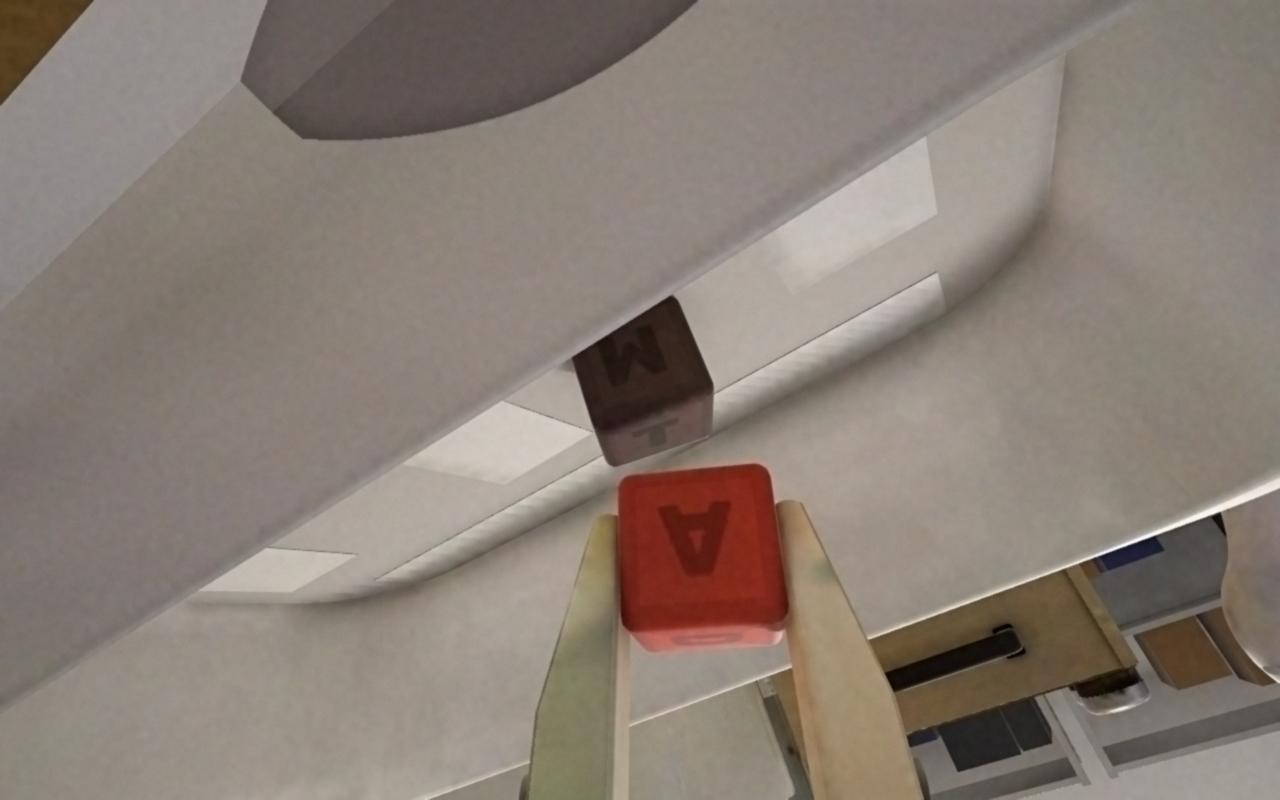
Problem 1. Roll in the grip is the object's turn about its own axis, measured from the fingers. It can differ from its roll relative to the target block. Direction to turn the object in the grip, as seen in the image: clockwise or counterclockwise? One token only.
clockwise

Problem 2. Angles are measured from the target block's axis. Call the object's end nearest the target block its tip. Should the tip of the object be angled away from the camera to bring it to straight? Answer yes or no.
no

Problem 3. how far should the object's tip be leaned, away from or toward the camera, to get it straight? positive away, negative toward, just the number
-5°

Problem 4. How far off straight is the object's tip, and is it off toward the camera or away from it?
5°, away from the camera

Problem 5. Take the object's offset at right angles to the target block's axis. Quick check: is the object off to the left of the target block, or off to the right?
It's off to the right.

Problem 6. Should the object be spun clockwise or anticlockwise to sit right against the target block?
clockwise

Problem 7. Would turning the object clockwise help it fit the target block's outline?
Yes.

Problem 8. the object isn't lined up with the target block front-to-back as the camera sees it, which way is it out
forward, toward the camera

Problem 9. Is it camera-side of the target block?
Yes.

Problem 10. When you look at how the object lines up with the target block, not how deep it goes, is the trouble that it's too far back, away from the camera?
No

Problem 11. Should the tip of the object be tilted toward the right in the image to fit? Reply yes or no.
no

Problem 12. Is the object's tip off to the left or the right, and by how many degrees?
The right, 15°

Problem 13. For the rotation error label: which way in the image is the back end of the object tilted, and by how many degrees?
Left, 15°
